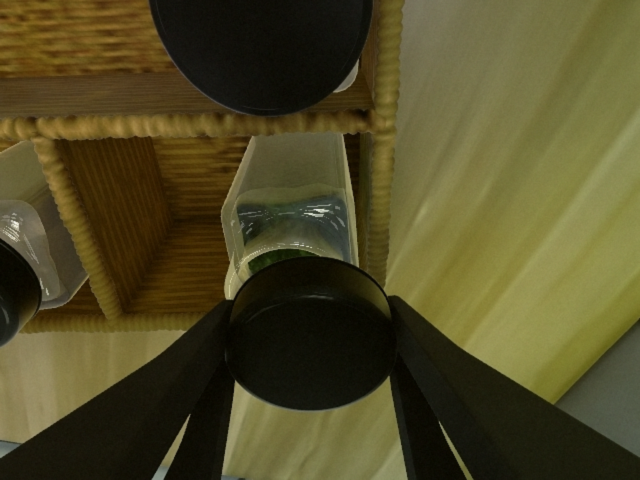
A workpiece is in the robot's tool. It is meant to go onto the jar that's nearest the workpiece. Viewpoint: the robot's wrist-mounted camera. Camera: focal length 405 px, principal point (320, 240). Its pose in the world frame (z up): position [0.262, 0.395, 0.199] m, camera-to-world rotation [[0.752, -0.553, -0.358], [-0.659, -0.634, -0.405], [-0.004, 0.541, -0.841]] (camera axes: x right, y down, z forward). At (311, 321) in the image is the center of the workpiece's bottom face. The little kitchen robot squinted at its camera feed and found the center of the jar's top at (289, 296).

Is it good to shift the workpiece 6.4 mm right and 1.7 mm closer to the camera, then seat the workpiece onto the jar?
No. That move goes the wrong way. Move the workpiece 6.4 mm left and 1.7 mm closer to the camera. Then push it straight on.

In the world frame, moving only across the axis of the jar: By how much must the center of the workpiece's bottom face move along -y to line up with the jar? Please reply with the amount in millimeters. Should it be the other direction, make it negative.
-5.8

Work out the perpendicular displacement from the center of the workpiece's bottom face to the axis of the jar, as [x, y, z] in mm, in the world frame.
[-3.3, 5.8, 0.0]

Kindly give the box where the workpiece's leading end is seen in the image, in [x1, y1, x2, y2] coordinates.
[230, 255, 391, 375]

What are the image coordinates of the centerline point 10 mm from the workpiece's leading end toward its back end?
(311, 349)

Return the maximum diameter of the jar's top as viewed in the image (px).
132 px

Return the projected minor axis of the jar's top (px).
101 px

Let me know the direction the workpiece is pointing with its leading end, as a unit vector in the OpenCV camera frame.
[-0.02, -0.52, 0.85]

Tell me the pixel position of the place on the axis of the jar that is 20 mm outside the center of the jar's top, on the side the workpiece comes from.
(284, 350)

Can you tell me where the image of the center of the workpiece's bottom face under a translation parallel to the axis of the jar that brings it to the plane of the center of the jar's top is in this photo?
(311, 302)

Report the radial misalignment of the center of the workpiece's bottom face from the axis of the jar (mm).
6.6 mm
